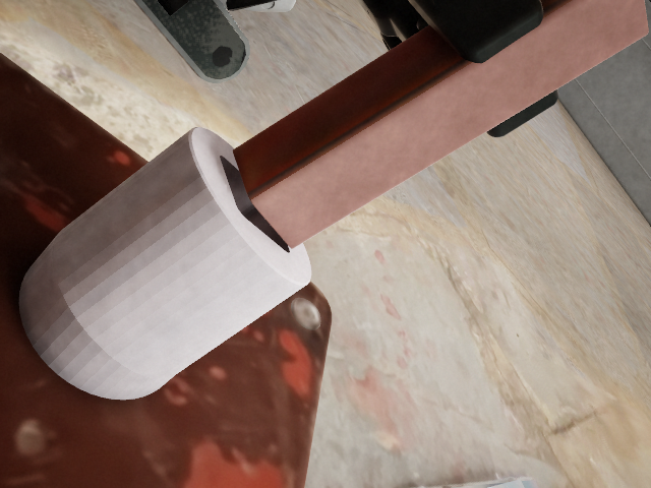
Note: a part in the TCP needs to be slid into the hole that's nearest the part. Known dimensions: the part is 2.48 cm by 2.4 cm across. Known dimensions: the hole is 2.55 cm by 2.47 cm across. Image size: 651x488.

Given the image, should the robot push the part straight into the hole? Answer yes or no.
No. Tilt the part's rear end 4° up in the image and 4° towards the camera, pivoting on its leading end. Roll it 3° counterclockwise, as seen from its rear end. Then slide it straight in.

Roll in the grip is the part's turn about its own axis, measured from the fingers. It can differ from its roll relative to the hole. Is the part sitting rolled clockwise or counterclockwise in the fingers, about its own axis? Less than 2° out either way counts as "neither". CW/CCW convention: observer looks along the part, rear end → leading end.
Clockwise

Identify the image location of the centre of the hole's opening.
[255, 204]

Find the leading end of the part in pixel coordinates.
[262, 199]

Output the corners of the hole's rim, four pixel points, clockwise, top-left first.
[217, 151], [268, 197], [292, 256], [238, 212]

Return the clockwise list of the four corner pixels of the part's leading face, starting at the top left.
[230, 146], [273, 198], [294, 253], [248, 200]

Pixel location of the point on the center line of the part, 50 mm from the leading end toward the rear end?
[419, 102]

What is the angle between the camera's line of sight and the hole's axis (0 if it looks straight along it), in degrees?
75°

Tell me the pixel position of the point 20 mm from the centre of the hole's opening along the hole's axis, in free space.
[312, 162]

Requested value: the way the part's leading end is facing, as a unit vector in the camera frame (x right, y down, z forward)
[-0.85, 0.51, 0.13]

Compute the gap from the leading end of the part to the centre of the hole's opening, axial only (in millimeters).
2.4 mm

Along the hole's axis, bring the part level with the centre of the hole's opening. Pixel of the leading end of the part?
[255, 204]
